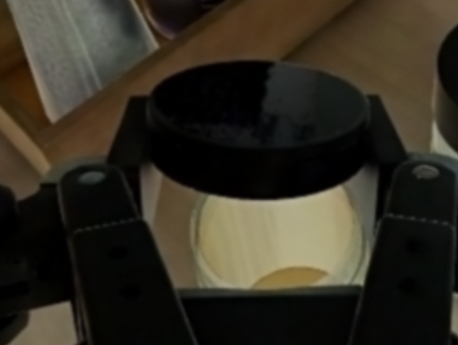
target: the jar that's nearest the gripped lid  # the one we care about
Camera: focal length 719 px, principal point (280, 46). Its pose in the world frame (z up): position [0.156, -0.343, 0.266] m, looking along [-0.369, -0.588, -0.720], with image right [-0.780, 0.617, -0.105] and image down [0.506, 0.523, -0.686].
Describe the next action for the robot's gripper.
Tilt the gripped lid's rear end 12.6° to the left and 25.9° nearer to the camera, pivoting on its lower end. Then slide it straight on.

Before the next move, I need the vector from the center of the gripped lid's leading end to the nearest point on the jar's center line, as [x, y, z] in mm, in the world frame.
[0.1, 0.2, 0.0]

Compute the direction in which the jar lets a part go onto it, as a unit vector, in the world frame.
[0.00, 0.00, -1.00]

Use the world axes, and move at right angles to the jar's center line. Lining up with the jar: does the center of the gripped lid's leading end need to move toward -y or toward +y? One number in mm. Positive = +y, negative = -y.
0.2

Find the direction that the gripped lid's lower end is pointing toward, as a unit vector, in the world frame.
[0.39, 0.28, -0.88]

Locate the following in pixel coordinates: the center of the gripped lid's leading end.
(257, 143)

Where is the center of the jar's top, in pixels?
(274, 218)

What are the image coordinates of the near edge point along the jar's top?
(291, 300)

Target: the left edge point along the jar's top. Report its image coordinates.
(189, 238)

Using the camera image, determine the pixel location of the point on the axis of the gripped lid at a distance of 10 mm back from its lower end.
(259, 102)

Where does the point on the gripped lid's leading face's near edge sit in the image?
(283, 200)

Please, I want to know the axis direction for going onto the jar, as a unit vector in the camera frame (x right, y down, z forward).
[0.10, 0.69, 0.72]

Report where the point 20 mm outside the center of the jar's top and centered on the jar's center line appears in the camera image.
(265, 176)

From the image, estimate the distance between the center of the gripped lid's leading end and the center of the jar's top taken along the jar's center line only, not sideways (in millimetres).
33.3 mm

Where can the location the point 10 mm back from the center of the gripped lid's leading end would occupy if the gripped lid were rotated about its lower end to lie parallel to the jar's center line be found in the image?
(252, 116)

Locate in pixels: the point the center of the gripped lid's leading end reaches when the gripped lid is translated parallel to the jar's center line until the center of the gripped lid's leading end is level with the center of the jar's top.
(274, 218)
